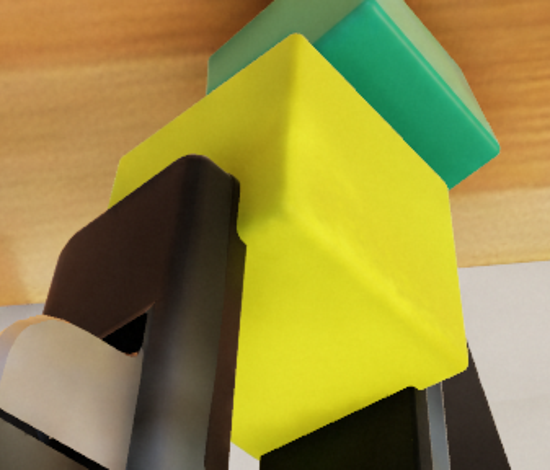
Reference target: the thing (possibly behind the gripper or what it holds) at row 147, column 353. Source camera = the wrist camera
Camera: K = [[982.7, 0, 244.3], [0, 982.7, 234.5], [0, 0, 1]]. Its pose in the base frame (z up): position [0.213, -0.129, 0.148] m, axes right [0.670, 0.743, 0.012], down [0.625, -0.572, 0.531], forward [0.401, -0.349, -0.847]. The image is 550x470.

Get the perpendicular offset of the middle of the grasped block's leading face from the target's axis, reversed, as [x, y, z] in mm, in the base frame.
[8.6, 5.7, 0.0]
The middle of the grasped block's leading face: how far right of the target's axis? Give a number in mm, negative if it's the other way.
-9.3
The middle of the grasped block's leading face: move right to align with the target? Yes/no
yes
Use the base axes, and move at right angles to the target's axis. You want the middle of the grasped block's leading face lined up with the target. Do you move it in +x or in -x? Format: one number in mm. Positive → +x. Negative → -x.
8.6
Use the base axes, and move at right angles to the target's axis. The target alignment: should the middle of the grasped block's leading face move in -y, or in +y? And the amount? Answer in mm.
5.7 mm +y
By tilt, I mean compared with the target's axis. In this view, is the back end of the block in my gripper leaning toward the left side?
Yes
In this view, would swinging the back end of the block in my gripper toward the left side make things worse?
Yes
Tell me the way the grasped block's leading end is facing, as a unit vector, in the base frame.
[-0.09, 0.19, -0.98]
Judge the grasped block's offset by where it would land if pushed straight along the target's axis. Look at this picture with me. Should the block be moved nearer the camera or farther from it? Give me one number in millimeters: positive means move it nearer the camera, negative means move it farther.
-4.4 mm
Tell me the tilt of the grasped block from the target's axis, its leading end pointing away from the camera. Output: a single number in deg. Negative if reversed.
-10.6
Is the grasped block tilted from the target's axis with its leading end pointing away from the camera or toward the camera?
toward
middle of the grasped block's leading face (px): (283, 170)
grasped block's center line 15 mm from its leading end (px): (277, 256)
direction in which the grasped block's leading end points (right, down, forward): [0.07, -0.69, 0.72]
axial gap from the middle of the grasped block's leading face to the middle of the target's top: 11.1 mm
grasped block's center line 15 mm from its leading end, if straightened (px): (289, 235)
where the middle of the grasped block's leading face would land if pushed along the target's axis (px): (279, 130)
